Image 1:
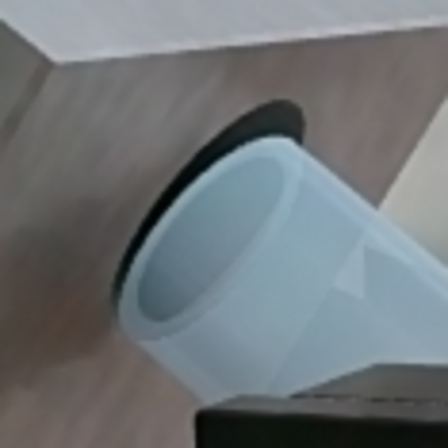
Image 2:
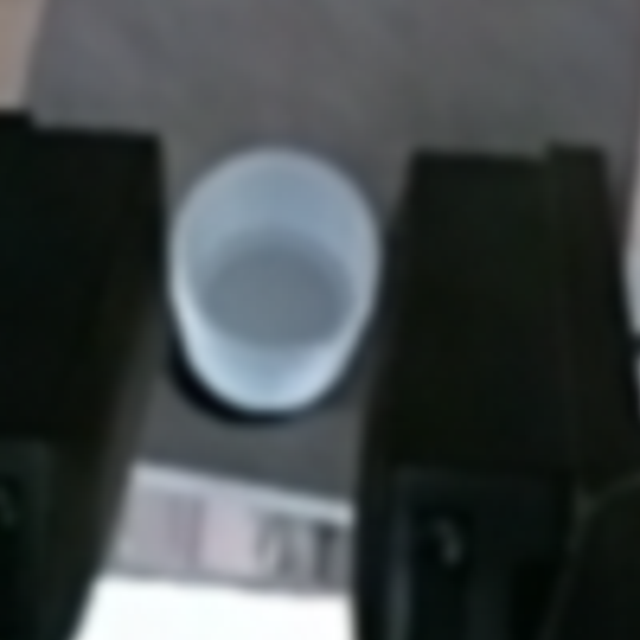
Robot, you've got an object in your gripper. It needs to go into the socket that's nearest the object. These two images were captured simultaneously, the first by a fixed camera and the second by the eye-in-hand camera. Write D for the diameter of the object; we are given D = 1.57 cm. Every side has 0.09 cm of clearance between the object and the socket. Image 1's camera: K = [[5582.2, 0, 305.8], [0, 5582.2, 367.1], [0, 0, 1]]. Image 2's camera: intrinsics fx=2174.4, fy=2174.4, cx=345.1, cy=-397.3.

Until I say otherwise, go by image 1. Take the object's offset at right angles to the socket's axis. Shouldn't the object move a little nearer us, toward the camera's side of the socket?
No
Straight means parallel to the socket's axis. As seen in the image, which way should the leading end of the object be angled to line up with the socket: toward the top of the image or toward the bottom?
bottom
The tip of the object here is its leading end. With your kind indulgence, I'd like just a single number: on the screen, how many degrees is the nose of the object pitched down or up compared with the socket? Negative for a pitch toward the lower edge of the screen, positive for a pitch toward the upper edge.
+2°
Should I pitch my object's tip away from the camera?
No.
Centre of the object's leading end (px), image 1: [211, 239]
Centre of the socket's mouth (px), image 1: [207, 217]
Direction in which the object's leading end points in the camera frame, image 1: [-0.70, -0.60, 0.38]
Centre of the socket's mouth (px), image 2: [251, 319]
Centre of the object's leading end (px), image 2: [270, 316]
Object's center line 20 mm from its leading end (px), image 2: [273, 278]
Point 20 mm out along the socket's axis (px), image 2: [234, 280]
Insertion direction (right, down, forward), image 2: [0.03, 0.45, 0.89]
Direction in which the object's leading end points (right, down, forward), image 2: [-0.04, 0.44, 0.89]
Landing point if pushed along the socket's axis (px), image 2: [271, 319]
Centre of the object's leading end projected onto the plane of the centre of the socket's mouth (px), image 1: [191, 223]
